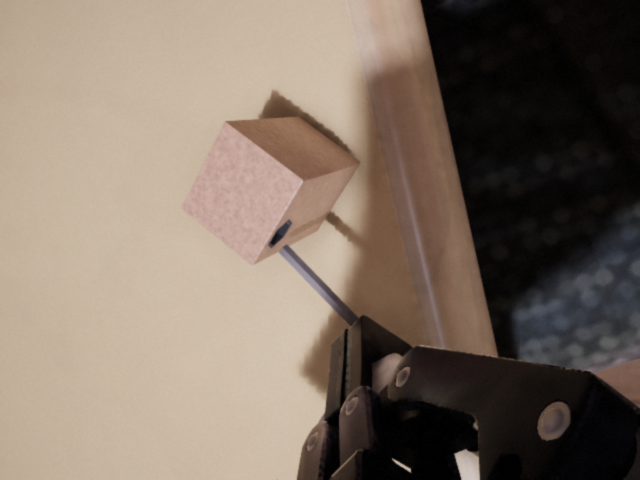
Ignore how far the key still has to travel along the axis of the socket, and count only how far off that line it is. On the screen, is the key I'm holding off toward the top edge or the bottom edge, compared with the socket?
bottom
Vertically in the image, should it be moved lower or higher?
Higher
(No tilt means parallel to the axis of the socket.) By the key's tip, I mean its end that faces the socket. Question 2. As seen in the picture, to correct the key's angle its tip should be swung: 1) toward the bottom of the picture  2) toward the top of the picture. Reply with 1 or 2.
1
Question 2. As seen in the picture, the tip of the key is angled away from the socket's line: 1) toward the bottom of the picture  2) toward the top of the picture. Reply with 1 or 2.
2
